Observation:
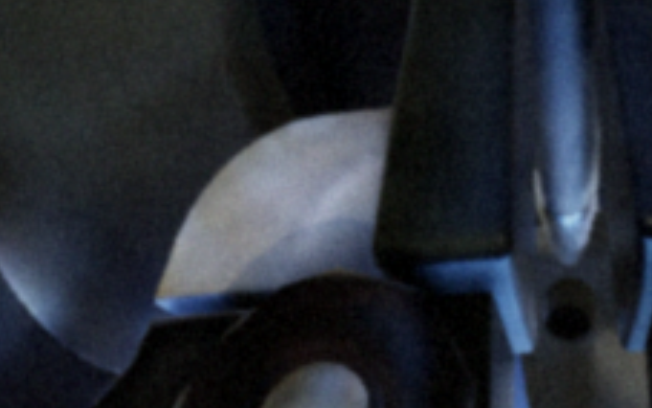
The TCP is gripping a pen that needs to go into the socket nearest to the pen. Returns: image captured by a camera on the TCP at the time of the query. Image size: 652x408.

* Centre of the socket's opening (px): [569, 307]
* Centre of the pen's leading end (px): [568, 253]
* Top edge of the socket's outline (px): [569, 277]
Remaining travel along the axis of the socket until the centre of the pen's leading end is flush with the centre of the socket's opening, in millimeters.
Can't tell exactly from nearly end-on: roughly 19 to 34 mm. A look from the side would settle it.
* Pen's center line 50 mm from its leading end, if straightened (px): [572, 138]
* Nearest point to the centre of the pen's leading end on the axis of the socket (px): [570, 283]
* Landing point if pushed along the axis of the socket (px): [567, 281]
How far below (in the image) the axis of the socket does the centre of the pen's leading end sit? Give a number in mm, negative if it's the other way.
-4.7
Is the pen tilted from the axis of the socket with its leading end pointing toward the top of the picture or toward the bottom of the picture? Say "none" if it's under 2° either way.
Down
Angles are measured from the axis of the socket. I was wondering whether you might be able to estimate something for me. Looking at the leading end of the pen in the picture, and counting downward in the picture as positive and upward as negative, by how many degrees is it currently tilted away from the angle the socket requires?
+12°
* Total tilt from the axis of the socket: 12°
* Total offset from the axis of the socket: 4.7 mm
